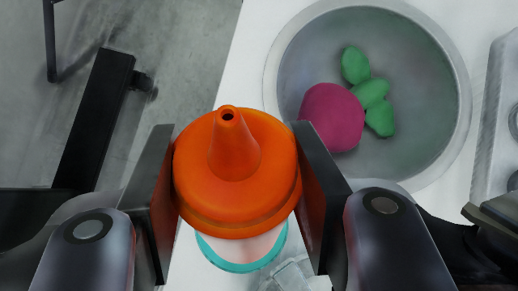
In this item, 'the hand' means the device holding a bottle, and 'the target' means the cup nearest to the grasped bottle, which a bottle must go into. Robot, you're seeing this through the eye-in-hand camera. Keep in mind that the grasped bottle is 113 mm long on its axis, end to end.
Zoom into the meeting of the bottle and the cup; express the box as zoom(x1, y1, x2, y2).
zoom(170, 81, 380, 291)
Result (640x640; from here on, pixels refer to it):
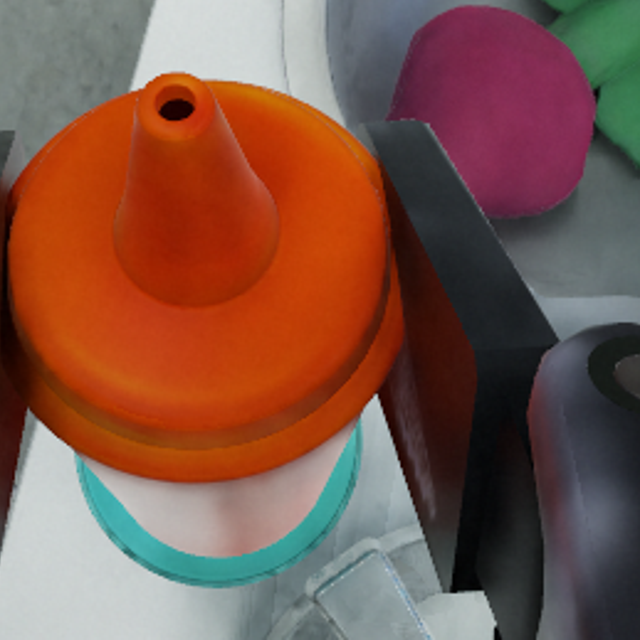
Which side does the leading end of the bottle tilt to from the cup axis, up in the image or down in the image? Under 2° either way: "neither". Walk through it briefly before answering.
Leading end at (221, 441)
50 mm back along its center line: (213, 365)
If it were straight, that would be at (226, 485)
The difference has a component of 118.6 px up in the image
At about 9.03 px/mm, that's 118.6 / 9.03 = 13.1 mm
Its rear end leans asin(13.1 / 50) = 15° that way, so its leading end points down in the image
=> down
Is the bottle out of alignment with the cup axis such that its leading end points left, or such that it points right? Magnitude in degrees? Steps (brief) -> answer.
Leading end at (221, 441)
50 mm back along its center line: (213, 365)
If it were straight, that would be at (226, 485)
The difference has a component of 14.0 px left
At about 8.88 px/mm, that's 14.0 / 8.88 = 1.6 mm
Its rear end leans asin(1.6 / 50) = 2° that way, so its leading end points right
=> 2° right
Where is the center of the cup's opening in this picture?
(219, 438)
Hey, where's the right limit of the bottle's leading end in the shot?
(331, 440)
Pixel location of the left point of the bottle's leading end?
(109, 442)
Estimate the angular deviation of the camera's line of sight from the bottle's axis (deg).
10
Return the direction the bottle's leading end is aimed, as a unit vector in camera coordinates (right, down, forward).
[-0.03, 0.40, 0.92]
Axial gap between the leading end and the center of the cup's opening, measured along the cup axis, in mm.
Hard to tell when looking along the axis: roughly 1 to 20 mm. A look from the side would settle it.
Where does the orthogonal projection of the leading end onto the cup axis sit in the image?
(220, 442)
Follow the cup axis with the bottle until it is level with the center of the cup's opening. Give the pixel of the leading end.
(220, 437)
